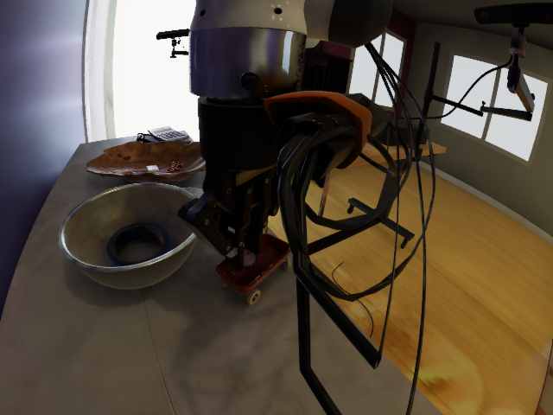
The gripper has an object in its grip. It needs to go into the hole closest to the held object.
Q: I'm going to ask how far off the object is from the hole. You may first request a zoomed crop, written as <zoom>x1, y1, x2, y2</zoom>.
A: <zoom>170, 170, 370, 370</zoom>
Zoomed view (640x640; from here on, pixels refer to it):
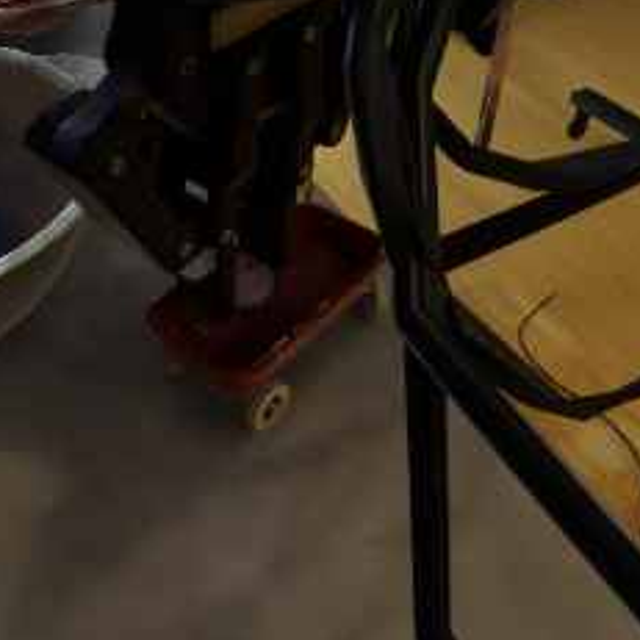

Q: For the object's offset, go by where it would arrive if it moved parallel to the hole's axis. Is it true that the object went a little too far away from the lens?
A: No

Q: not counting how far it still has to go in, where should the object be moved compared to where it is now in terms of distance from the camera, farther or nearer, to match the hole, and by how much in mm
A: farther, 11.0 mm

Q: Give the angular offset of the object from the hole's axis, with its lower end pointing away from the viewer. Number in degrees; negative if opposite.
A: 4.2

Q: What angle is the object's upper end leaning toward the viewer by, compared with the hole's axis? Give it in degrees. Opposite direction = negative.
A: 4.2

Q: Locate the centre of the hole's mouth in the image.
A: (276, 277)

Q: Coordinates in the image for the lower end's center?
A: (236, 280)

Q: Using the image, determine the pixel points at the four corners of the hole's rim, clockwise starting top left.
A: (144, 312), (305, 200), (391, 244), (239, 375)

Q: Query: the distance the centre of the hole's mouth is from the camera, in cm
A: 31.0 cm

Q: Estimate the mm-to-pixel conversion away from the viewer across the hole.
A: 1.7

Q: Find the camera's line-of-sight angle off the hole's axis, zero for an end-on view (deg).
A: 49.2°

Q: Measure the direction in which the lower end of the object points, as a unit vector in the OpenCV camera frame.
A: [-0.05, 0.83, 0.56]

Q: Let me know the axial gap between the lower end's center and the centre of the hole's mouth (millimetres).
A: 6.4 mm

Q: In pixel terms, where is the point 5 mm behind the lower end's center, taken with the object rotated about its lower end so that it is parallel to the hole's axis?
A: (236, 270)

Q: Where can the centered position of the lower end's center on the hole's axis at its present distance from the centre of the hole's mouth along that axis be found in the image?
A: (277, 264)

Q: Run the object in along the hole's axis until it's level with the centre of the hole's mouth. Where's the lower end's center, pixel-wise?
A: (235, 293)
